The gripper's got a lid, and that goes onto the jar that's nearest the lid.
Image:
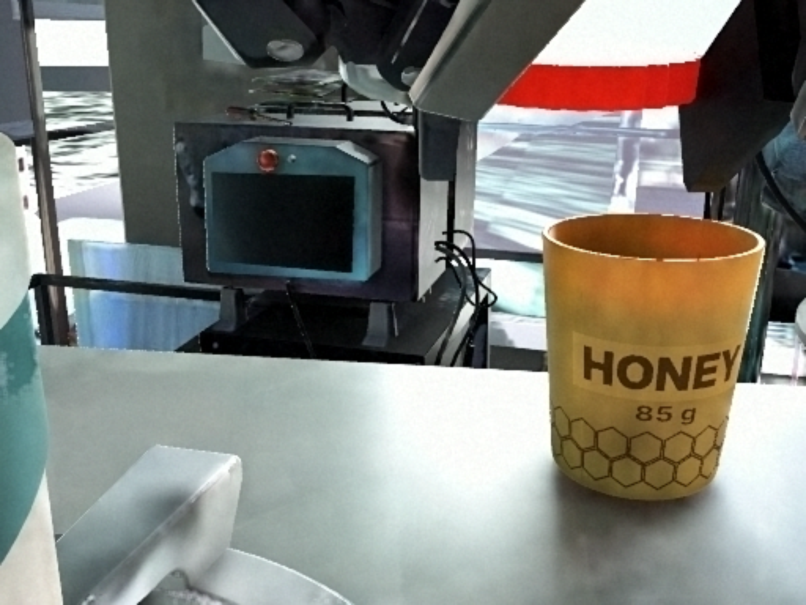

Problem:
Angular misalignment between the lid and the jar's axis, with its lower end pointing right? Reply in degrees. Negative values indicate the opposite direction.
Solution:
-2

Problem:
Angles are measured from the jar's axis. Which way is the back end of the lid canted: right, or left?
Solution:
It's canted right.

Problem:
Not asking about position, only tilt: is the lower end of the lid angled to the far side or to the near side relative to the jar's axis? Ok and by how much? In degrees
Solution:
5° to the far side
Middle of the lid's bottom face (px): (566, 89)
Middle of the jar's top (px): (650, 233)
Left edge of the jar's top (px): (541, 227)
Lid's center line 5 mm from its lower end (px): (568, 64)
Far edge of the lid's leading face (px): (573, 73)
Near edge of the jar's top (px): (654, 260)
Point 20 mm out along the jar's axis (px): (658, 137)
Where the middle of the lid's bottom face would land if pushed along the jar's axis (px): (558, 233)
